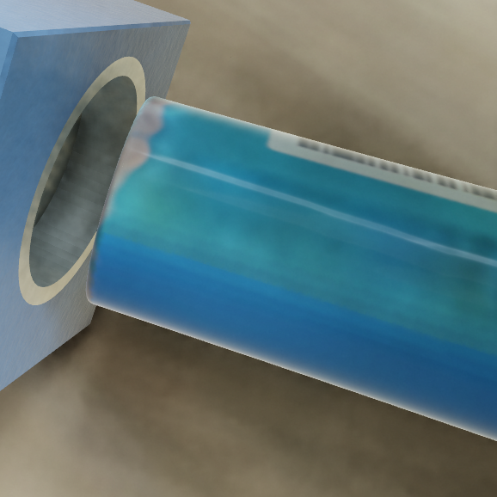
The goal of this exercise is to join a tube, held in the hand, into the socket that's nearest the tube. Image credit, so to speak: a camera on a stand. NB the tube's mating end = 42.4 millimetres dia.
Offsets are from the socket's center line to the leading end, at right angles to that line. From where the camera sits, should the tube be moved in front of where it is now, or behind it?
behind
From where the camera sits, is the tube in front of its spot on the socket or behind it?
in front
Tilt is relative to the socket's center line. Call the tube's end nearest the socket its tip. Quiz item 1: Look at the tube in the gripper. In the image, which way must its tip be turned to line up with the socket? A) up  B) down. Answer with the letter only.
A
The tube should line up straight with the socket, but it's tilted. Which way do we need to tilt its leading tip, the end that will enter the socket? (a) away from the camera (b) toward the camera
a
